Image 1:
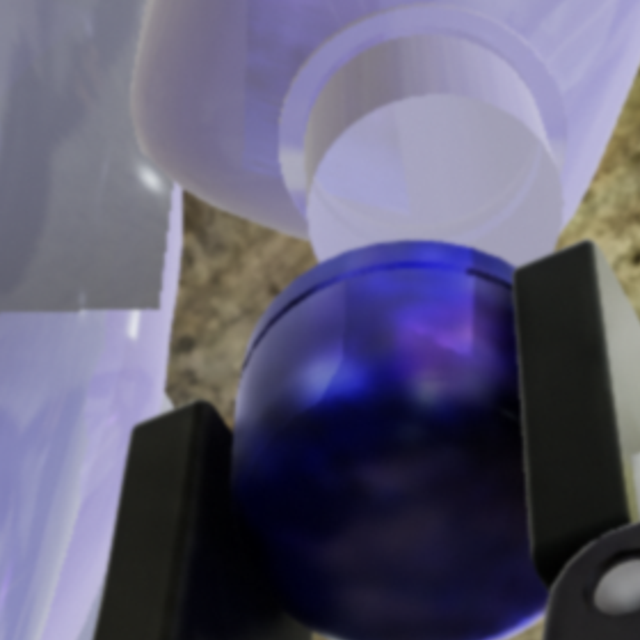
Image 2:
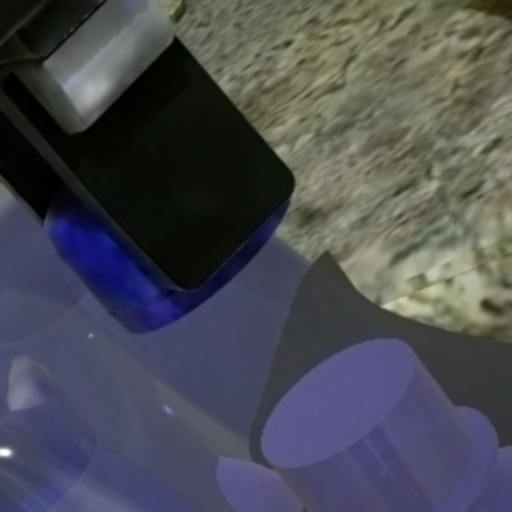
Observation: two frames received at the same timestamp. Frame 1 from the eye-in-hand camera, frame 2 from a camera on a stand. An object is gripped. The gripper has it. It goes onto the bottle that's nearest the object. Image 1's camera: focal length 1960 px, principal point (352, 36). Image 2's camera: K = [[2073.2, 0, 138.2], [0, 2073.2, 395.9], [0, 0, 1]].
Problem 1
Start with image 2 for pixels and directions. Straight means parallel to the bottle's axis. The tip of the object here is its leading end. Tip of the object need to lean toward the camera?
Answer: No

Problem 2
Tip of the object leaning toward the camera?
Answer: Yes

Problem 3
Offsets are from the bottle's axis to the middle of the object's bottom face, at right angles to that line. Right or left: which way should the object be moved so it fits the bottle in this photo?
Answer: right

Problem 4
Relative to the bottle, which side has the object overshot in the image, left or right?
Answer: Left

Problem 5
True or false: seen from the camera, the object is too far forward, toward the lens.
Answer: False

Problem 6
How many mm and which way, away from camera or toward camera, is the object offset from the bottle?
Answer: 4.4 mm away from the camera.

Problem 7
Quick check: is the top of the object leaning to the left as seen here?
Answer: Yes.
